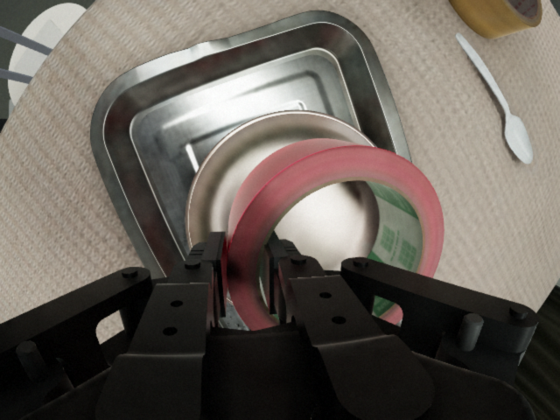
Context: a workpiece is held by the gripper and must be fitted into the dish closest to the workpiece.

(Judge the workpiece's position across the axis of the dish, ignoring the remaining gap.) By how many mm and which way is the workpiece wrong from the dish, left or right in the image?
8.3 mm right
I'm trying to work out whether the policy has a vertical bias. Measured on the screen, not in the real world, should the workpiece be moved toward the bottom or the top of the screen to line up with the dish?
Bottom
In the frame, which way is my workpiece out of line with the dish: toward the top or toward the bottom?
top
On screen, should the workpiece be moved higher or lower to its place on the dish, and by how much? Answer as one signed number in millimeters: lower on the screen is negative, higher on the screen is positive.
-1.7 mm
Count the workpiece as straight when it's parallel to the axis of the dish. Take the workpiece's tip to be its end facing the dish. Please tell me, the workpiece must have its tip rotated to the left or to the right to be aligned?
To the right.
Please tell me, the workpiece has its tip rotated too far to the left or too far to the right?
Too far to the left.
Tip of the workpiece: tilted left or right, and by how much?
Left by 2°
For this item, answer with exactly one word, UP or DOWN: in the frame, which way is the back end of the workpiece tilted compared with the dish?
DOWN
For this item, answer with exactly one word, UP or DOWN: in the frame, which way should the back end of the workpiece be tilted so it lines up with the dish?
UP
